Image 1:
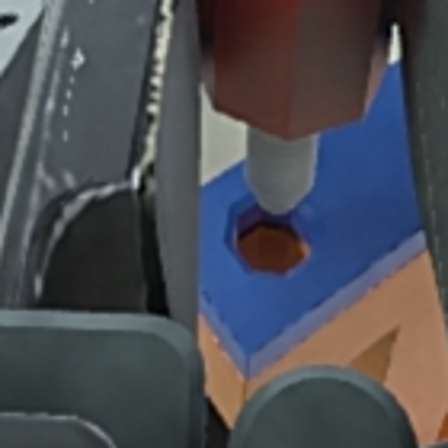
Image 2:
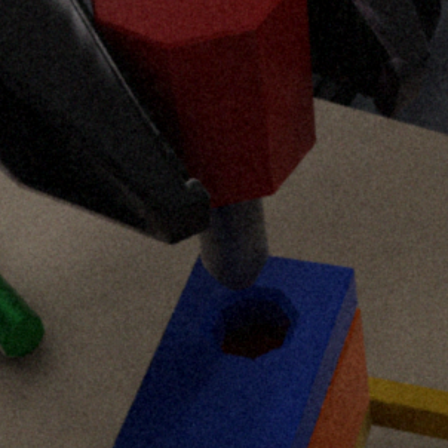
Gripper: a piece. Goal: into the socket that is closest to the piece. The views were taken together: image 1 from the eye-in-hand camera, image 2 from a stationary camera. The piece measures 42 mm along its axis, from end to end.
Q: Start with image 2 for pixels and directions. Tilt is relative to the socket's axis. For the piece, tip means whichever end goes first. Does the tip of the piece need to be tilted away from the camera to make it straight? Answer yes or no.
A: no

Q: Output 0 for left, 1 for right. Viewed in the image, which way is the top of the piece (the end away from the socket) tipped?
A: 1

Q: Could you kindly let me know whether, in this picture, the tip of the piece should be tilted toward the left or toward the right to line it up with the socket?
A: The tip should be tilted toward the right.
